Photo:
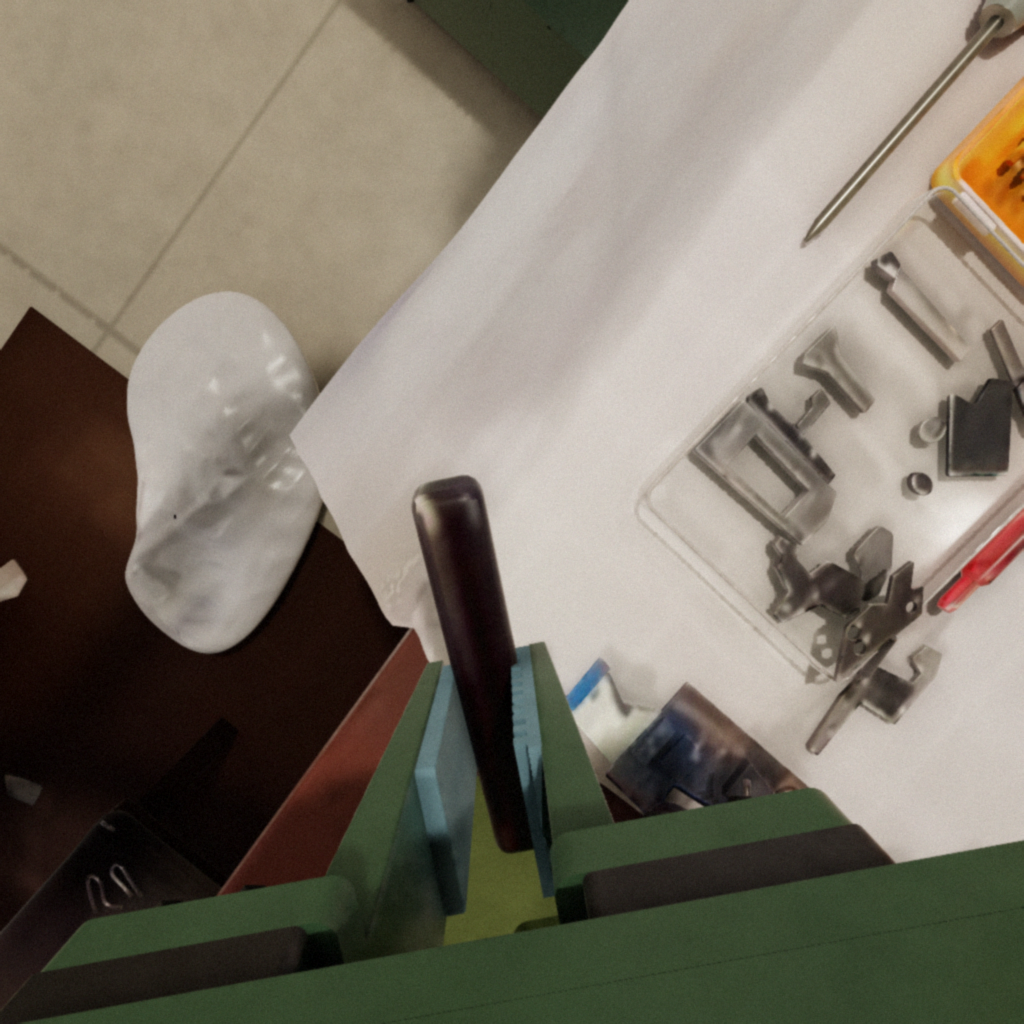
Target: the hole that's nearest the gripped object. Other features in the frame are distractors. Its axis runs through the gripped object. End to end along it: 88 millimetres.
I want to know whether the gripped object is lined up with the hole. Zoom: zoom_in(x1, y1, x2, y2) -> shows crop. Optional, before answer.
zoom_in(320, 544, 800, 1024)
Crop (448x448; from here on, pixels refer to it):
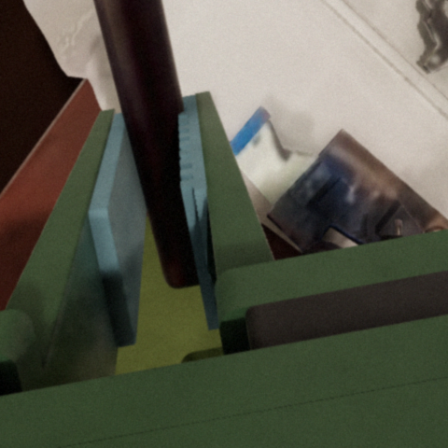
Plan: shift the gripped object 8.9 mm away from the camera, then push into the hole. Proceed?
No. That move goes the wrong way. Tilt the gripped object's rear end 16 degrees away from the camera, pivoting on its leading end. Move the gripped object 8.9 mm towards the camera. Then push it straight in.
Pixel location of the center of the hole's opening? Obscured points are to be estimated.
[209, 367]
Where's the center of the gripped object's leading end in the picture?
[191, 275]
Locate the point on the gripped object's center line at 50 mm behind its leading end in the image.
[152, 106]
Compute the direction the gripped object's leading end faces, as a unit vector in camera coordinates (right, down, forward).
[0.17, 0.91, 0.38]
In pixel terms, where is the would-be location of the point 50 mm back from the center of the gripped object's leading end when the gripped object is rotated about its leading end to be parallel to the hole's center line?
[151, 79]
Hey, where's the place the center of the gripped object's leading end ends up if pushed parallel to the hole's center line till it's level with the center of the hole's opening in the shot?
[204, 340]
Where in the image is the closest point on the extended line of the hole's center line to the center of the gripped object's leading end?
[195, 298]
